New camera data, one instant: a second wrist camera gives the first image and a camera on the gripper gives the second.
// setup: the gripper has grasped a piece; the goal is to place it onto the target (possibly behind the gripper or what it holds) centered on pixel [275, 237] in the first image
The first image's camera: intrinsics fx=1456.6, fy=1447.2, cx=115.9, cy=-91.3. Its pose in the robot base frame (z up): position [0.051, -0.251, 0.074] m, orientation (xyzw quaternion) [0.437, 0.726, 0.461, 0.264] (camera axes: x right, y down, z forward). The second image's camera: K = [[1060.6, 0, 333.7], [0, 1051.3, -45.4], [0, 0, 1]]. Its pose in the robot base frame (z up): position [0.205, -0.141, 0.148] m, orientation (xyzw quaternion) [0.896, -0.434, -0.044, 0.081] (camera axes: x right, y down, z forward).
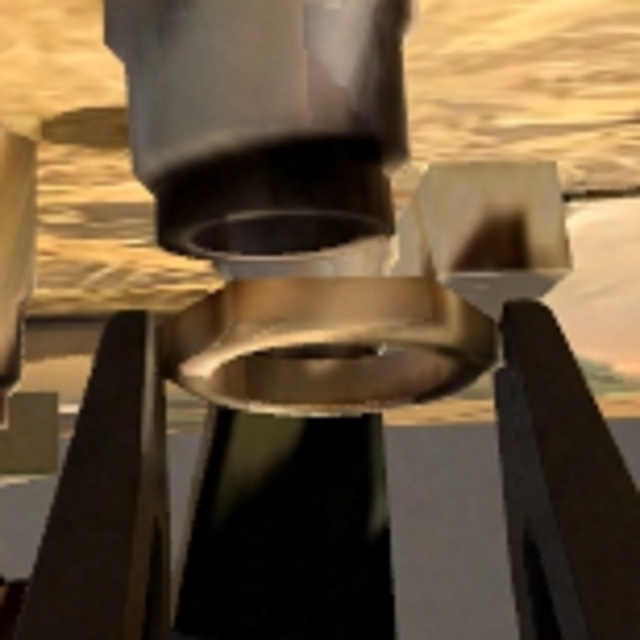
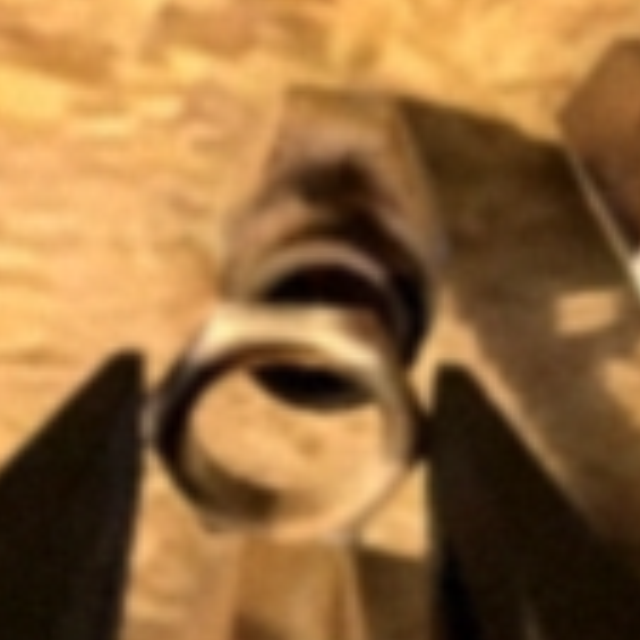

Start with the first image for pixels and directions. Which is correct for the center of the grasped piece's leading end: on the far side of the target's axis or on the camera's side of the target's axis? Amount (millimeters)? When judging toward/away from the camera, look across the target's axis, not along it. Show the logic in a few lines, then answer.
The first image: leading end at x=324, y=327, target at x=275, y=237
The second image: leading end at x=288, y=412, target at x=327, y=325
Let g be the gap along the axis, d the offset away from the first image's camera, and s the offset to the right in the first image
s ≈ 3.6 mm
In the first image it looks 7.5 mm out along the axis: 0.97 g + 0.22 d = 7.5
In the second image it looks 8.4 mm out along the axis: 0.5 g - 0.87 d - 0.01 s = 8.4
Solving: g = 8.8 mm, d = -4.6 mm
Answer: Camera's side, 4.6 mm

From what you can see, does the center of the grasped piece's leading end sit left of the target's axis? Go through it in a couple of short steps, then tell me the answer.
Leading end at x=324, y=327, target at x=275, y=237
Gap along the axis ≈ 8.8 mm
Pushed straight on, it lands at x=315, y=223
Its miss has a component of 41.8 px right
Scale that way ≈ 11.56 px/mm
Offset = 41.8 / 11.56 = 3.6 mm
Answer: No

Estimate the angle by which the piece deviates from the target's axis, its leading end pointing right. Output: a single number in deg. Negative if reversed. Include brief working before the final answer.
Leading end at x=324, y=327
10 mm back along its center line: x=332, y=453
If it were straight, that would be at x=334, y=455
The difference has a component of 1.8 px left
At about 12.69 px/mm, that's 1.8 / 12.69 = 0.1 mm
Its back end leans asin(0.1 / 10) = 1° that way, so its leading end points right
Answer: +1

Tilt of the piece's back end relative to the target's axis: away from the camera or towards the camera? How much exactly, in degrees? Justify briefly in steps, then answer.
If it were straight, the piece would be seen about 81° from end-on
It's seen about 73° from end-on
Its back end leans 81 - 73 = 8° towards the camera, so its leading end points away from the camera
Answer: Towards, 8°
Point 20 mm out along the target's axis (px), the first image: x=291, y=478
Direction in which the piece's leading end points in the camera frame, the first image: [0.01, -0.84, 0.55]
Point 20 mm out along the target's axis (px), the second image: x=324, y=444
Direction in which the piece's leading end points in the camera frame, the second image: [0.00, -0.31, 0.95]
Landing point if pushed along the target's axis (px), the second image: x=292, y=363
